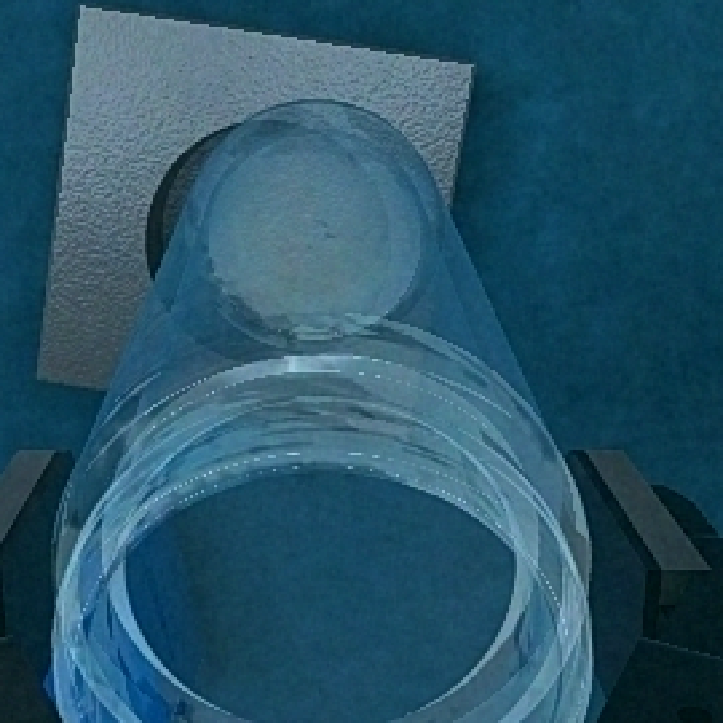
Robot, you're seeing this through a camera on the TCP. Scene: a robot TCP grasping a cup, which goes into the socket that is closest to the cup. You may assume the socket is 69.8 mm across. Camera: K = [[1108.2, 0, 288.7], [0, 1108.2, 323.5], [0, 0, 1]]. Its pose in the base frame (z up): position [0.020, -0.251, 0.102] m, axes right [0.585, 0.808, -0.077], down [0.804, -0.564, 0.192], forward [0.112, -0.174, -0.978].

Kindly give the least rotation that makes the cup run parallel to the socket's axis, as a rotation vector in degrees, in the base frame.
[-3, -10, 0]
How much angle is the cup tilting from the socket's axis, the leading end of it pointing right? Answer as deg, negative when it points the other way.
-4
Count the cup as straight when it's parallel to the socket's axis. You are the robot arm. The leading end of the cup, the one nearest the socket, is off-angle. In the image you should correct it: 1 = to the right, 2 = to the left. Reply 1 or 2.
1
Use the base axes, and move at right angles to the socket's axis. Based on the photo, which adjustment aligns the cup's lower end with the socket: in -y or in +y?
-y
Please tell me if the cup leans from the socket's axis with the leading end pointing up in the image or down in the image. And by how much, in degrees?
Up, 10 degrees
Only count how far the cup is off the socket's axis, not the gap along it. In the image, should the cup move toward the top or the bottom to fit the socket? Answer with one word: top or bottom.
bottom
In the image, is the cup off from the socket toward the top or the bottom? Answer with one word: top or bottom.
top
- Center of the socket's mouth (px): (267, 245)
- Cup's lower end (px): (314, 222)
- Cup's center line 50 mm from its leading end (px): (316, 282)
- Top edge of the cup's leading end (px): (315, 98)
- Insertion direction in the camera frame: [0.08, -0.19, 0.98]
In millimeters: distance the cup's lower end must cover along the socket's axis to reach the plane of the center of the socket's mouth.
Hard to tell from nearly end-on: roughly 3 to 35 mm. A side view would help.
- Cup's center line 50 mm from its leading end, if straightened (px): (302, 245)
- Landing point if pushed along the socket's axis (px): (317, 217)
